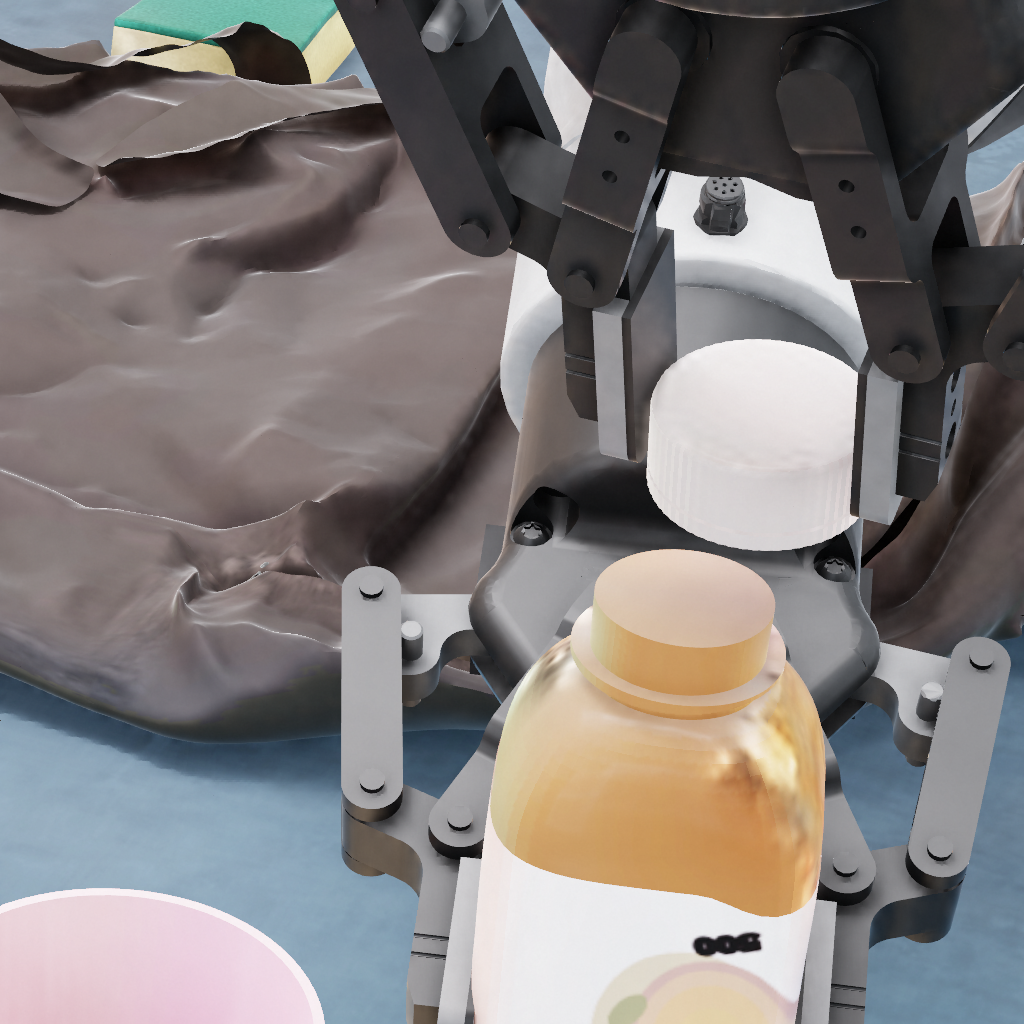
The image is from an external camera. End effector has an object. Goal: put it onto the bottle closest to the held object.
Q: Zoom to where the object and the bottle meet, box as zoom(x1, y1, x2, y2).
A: zoom(440, 200, 1000, 760)
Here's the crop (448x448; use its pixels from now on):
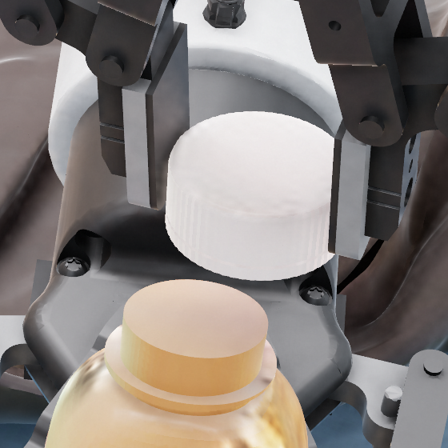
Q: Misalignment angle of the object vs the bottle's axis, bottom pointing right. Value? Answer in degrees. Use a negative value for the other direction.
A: 2.2
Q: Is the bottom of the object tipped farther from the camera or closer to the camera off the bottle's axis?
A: farther
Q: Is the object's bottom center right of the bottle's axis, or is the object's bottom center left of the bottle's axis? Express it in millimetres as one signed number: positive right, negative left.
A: 10.1
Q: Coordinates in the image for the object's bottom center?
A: (255, 224)
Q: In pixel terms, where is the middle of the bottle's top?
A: (196, 317)
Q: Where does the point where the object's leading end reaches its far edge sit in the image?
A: (260, 171)
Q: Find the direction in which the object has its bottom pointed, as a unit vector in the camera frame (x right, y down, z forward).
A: [-0.02, 0.78, 0.62]
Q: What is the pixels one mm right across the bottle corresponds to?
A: 4.5
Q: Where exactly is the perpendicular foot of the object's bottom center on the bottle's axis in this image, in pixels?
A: (208, 219)
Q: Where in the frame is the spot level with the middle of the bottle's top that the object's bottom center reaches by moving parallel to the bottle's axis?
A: (242, 322)
